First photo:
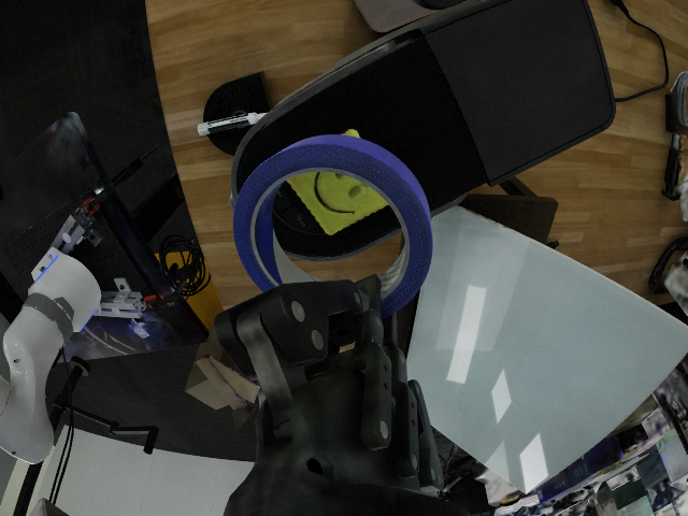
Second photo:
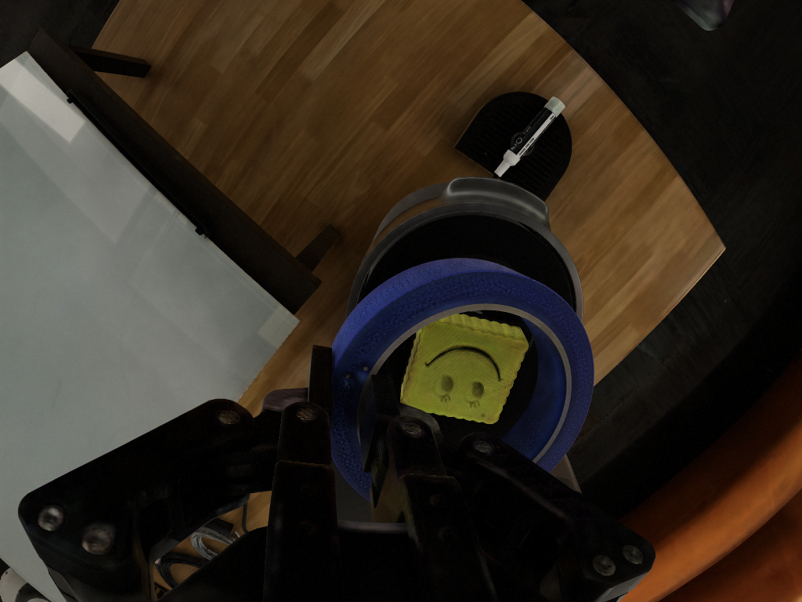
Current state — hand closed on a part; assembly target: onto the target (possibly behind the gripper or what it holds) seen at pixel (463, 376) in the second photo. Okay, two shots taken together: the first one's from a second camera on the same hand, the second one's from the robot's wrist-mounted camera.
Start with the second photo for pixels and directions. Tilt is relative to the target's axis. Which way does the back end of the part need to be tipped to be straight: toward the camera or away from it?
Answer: The back end needs to be tipped away from the camera.
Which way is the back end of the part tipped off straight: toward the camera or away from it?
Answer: The back end is tipped toward the camera.
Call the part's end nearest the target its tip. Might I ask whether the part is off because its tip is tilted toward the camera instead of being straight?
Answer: No
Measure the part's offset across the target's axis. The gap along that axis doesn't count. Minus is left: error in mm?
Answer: -5.0 mm
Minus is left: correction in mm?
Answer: 5.0 mm
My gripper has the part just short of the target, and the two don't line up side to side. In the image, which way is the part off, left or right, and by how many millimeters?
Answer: Left, 5.0 mm
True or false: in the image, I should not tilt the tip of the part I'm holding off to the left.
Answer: True
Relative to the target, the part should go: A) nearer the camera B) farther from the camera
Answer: B
